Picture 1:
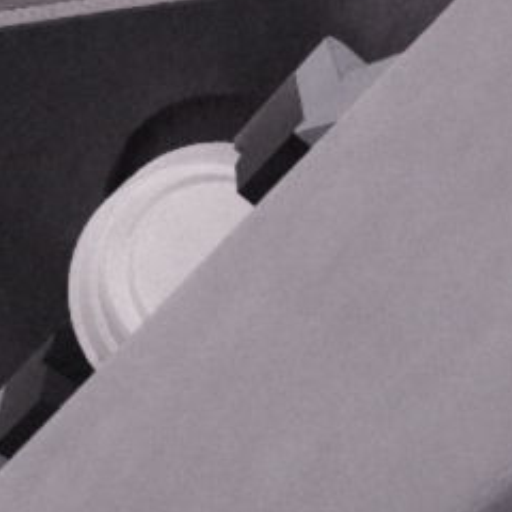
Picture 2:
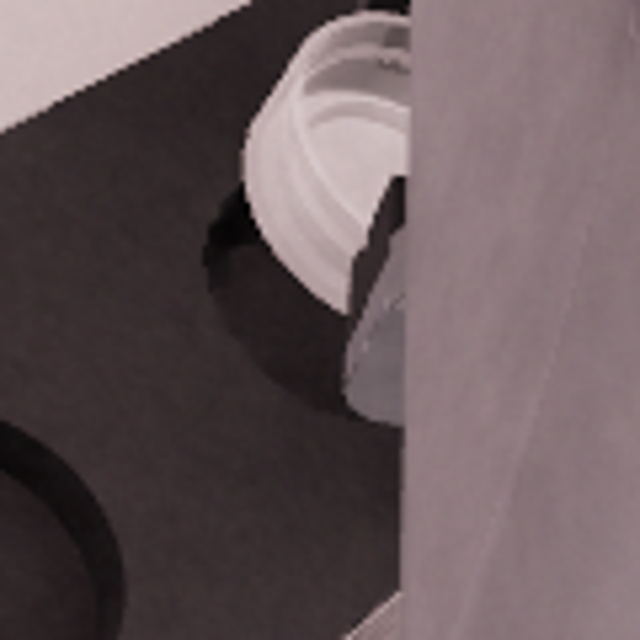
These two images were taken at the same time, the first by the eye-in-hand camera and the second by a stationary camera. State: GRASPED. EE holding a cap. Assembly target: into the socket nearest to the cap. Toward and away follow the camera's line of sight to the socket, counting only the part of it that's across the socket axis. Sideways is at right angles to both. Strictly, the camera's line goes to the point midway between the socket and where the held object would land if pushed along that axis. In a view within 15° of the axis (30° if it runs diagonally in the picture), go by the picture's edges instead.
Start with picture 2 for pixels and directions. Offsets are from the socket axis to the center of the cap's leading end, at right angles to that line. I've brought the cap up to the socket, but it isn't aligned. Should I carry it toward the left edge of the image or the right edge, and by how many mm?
The right edge, 3 mm
